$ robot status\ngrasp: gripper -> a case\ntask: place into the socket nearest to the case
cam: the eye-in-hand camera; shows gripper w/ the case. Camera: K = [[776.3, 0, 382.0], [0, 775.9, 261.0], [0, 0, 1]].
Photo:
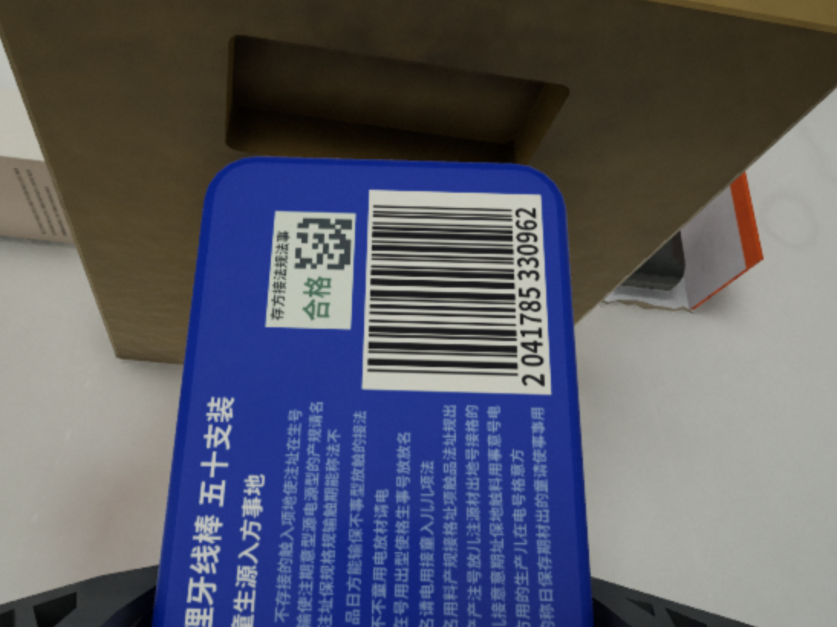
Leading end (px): (385, 197)
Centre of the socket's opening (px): (388, 120)
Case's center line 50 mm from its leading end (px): (376, 496)
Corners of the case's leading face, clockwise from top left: (228, 149), (545, 158), (512, 236), (256, 228)
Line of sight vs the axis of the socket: 52.9°
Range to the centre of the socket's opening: 14.0 cm
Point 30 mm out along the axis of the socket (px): (382, 271)
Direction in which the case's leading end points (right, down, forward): [0.03, -0.93, 0.37]
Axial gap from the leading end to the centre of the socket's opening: 14 mm
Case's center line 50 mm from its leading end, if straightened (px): (373, 492)
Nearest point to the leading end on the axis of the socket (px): (385, 186)
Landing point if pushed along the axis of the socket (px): (387, 132)
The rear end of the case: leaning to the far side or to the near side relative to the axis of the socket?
Far side
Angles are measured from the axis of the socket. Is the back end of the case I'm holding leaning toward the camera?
No.
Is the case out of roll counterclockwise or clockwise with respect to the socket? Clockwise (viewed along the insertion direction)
Counterclockwise
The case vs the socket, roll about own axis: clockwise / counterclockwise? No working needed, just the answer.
Counterclockwise
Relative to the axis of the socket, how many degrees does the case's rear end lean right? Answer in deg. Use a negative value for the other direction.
0.6
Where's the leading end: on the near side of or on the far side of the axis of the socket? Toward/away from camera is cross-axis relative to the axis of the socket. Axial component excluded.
Far side
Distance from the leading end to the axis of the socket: 3 mm
